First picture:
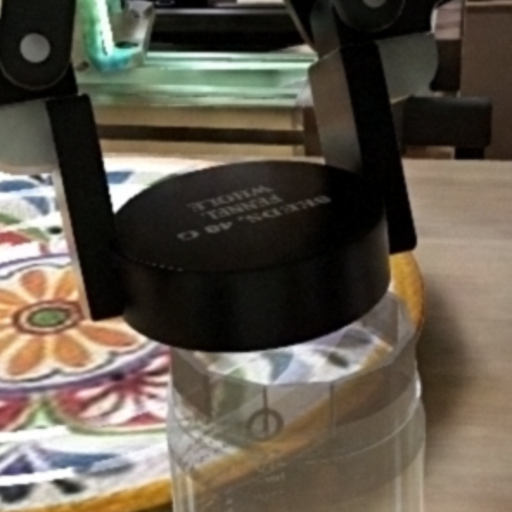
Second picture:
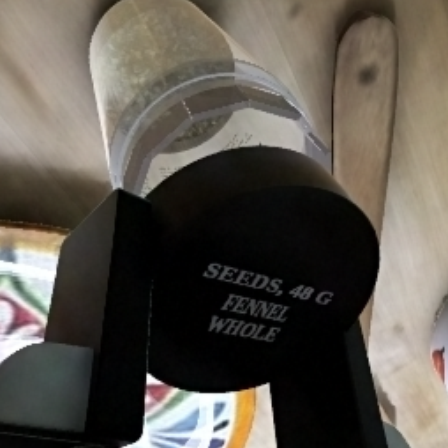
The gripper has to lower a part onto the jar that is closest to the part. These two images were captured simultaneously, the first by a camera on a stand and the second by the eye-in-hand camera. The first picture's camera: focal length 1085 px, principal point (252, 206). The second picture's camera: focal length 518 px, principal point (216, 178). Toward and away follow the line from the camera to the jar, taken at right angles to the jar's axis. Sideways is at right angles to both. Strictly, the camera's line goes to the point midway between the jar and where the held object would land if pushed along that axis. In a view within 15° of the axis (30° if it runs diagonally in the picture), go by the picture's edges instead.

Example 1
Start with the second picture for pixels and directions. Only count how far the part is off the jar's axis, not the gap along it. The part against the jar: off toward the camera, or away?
away
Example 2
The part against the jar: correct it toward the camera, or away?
toward the camera
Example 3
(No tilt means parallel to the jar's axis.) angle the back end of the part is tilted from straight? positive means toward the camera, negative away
-3°
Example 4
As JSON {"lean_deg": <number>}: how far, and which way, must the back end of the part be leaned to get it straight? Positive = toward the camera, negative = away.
{"lean_deg": 3}
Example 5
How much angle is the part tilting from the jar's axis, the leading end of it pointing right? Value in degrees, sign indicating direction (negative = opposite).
-1
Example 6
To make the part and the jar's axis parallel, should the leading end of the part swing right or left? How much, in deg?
1° right
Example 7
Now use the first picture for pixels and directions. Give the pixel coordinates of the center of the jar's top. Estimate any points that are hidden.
(290, 322)
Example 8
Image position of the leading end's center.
(253, 281)
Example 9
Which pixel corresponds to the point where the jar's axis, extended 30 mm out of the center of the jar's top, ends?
(284, 153)
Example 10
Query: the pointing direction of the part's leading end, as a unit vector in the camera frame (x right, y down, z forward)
[0.10, 0.92, 0.39]
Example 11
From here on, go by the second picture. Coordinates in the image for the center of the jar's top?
(236, 202)
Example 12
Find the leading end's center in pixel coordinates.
(235, 254)
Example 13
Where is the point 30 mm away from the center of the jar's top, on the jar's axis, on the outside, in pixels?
(296, 309)
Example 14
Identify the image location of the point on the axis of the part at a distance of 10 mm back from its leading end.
(253, 289)
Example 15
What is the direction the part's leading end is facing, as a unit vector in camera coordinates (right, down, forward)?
[-0.29, -0.51, 0.81]
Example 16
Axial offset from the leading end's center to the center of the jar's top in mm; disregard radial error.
4.6 mm
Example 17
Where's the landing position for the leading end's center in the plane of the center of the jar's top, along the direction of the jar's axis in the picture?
(229, 240)
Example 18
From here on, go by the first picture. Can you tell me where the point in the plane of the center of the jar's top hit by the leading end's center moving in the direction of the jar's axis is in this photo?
(254, 305)
